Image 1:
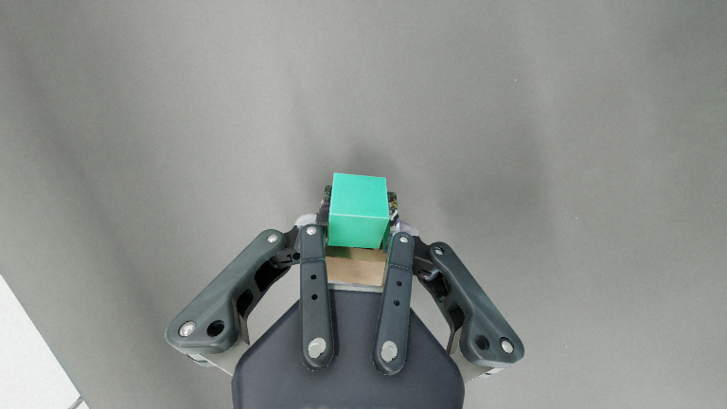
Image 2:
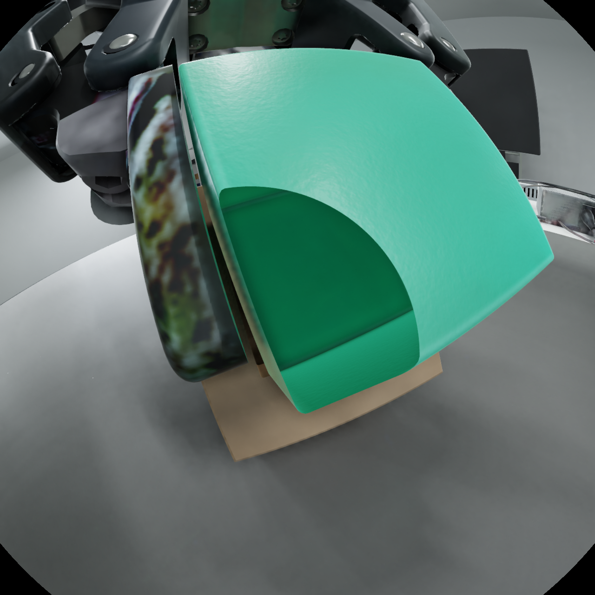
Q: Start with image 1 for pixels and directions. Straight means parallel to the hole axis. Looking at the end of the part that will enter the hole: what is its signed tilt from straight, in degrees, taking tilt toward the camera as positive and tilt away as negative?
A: -6.7°

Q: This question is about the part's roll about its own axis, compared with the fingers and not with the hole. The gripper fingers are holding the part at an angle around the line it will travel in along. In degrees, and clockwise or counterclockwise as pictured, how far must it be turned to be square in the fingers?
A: 1.7 degrees, clockwise

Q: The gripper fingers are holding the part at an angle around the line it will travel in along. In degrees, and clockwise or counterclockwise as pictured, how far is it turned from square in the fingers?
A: 1.7 degrees, counterclockwise

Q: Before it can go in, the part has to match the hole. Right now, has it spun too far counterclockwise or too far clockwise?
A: counterclockwise

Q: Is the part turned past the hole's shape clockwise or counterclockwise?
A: counterclockwise

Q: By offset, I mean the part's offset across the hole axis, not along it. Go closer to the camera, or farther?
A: Farther.

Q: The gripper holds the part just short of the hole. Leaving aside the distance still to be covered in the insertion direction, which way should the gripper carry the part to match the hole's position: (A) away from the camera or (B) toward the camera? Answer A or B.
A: A

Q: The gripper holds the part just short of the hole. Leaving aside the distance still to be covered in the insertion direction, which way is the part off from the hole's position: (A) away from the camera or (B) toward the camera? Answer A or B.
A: B
